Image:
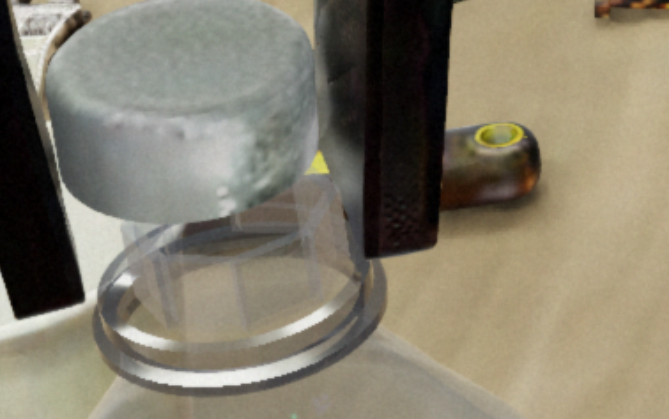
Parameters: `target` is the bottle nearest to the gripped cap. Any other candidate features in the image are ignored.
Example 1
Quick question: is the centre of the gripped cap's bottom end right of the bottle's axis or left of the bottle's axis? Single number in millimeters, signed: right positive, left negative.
-2.8
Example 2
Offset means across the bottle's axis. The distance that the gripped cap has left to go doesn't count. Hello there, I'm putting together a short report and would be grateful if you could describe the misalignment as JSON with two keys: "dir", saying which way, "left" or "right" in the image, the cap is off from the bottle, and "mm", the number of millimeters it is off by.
{"dir": "left", "mm": 2.8}
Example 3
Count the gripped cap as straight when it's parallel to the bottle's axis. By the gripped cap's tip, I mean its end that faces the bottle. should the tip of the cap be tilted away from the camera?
no
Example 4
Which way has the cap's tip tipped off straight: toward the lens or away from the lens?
Away from the lens, by 4°.
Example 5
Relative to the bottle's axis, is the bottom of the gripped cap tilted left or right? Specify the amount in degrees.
left, 2°
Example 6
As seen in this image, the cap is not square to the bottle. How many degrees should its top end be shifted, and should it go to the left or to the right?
2 degrees, to the left
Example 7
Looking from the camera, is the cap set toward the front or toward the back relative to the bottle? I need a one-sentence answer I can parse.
It is set toward the back.
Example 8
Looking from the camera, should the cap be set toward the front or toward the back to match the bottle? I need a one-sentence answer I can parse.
It should be set toward the front.
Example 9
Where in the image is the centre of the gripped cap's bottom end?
[187, 149]
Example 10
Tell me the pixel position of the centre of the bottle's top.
[228, 207]
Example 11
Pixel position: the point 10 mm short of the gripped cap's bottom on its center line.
[174, 60]
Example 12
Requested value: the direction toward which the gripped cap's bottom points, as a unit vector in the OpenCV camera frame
[0.17, 0.78, 0.60]
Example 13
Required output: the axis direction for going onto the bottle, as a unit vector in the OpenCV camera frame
[0.21, 0.81, 0.54]
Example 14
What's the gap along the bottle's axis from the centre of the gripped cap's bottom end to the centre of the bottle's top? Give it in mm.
4.0 mm
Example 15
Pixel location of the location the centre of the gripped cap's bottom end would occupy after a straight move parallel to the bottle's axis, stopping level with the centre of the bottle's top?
[194, 184]
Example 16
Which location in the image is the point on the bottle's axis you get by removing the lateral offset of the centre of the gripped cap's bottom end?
[221, 172]
